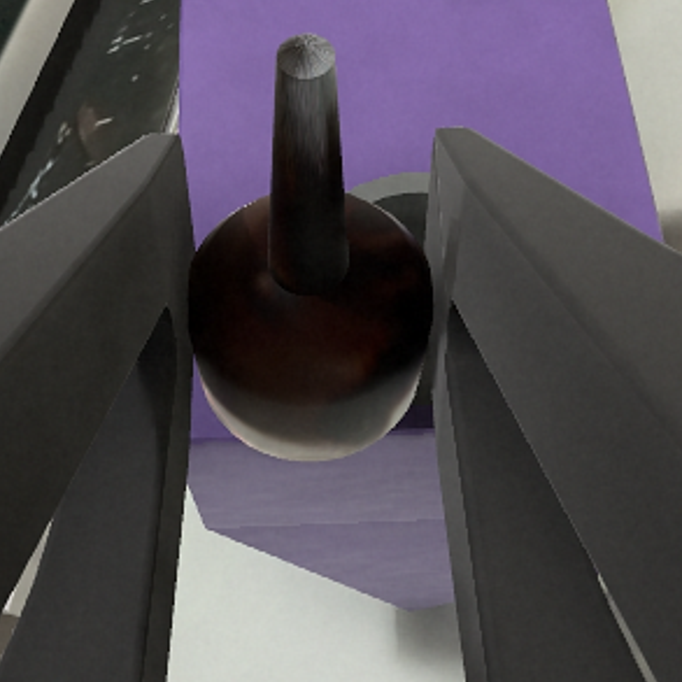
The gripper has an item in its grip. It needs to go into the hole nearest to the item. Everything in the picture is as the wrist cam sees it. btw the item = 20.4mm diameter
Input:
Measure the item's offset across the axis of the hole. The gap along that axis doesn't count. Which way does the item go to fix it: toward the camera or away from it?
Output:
Away from the camera, 13.0 mm.

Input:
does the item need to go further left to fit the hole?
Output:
no

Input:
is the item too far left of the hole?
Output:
yes
